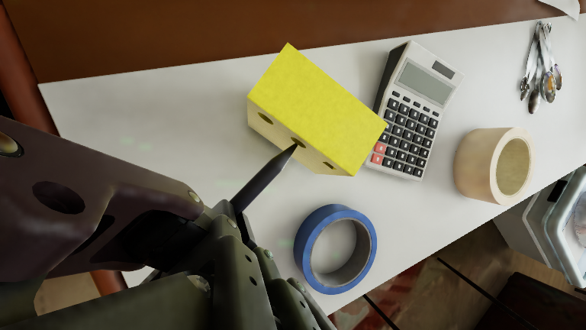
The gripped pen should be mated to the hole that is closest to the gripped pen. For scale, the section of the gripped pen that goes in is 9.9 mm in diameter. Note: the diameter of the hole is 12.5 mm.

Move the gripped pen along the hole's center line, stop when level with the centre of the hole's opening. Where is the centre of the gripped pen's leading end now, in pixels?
[298, 141]
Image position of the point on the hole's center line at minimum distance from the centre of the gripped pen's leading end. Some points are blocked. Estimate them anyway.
[296, 145]
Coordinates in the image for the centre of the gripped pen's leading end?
[296, 144]
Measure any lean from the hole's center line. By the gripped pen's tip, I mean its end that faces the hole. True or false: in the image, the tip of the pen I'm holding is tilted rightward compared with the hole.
True
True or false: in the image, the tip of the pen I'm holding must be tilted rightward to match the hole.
False
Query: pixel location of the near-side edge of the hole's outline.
[299, 140]
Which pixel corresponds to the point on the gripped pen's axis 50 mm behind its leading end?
[240, 201]
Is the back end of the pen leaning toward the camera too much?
Yes
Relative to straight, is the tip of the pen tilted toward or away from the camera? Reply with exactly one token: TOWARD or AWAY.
AWAY
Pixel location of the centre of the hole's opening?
[298, 142]
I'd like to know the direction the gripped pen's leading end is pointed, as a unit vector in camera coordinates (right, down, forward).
[0.66, -0.70, 0.27]
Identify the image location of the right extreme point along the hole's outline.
[306, 148]
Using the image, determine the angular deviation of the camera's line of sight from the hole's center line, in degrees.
77.4°
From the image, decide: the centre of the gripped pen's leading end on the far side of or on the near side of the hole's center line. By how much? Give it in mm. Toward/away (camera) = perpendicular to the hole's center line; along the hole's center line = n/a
Unclear from this view: probably between 10.0 mm to the near side and 3.0 mm to the far side. I'd look again from closer, or from another side.
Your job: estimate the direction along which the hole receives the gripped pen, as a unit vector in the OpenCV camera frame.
[0.56, -0.82, 0.12]
